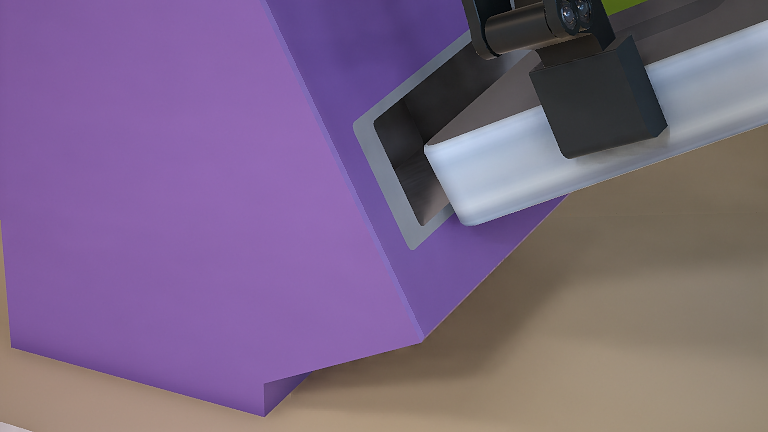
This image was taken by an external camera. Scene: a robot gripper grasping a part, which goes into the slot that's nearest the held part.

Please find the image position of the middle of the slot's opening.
(470, 111)

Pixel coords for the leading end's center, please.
(496, 134)

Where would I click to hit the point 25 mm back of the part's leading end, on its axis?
(599, 96)

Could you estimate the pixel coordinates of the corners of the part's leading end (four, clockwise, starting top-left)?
(415, 150), (532, 46), (570, 120), (457, 229)

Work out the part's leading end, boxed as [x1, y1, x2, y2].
[415, 46, 570, 229]

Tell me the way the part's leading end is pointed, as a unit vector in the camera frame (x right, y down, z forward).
[-0.77, 0.28, 0.58]

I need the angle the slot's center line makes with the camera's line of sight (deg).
58

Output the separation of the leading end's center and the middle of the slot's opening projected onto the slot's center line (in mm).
1

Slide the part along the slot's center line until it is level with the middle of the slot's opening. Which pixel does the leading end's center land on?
(492, 135)

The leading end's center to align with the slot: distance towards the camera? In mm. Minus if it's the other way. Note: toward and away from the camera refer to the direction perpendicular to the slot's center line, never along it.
5

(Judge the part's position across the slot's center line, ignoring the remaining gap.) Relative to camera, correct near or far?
Near

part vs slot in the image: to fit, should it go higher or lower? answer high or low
high

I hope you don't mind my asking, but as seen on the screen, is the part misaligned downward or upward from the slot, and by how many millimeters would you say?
Downward, 6 mm
